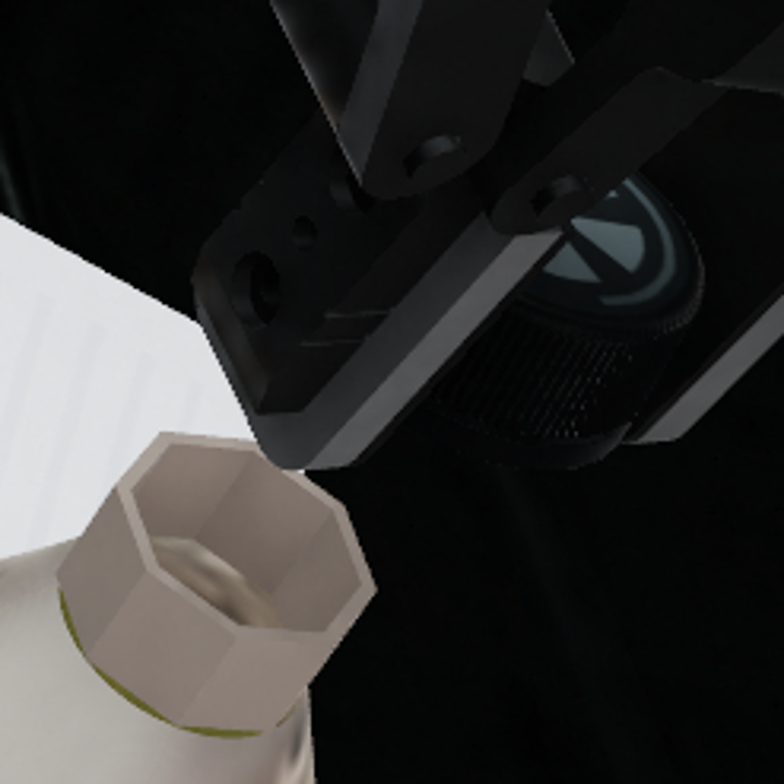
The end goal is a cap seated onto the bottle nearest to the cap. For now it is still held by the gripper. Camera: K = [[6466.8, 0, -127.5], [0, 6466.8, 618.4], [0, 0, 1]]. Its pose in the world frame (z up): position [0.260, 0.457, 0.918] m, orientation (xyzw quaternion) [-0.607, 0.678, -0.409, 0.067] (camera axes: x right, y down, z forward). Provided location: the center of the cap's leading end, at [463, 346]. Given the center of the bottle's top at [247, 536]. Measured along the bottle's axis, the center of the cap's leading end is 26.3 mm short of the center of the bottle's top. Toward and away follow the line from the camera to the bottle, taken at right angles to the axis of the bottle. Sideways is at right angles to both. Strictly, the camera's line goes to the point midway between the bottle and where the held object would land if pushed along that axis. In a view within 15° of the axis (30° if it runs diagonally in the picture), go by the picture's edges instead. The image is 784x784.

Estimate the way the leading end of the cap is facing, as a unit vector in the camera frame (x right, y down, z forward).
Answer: [-0.37, 0.71, 0.60]
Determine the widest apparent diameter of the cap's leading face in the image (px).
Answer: 364 px
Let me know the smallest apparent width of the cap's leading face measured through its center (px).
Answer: 193 px
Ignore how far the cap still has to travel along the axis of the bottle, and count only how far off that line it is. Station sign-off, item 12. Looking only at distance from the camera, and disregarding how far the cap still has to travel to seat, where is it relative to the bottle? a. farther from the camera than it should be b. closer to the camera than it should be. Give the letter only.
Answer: a
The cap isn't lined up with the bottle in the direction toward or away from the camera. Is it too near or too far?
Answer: Too far
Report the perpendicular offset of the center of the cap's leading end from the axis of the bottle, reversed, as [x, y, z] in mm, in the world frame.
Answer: [-0.3, 8.6, 0.0]
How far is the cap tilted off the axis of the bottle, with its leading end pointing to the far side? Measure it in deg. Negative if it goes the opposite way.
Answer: -4
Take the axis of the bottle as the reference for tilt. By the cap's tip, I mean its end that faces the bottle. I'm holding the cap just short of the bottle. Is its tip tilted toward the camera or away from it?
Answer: Toward the camera.
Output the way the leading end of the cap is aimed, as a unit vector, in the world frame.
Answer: [-0.10, -0.01, -1.00]
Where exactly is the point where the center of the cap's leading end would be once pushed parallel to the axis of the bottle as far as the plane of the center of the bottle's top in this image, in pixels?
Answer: [327, 541]
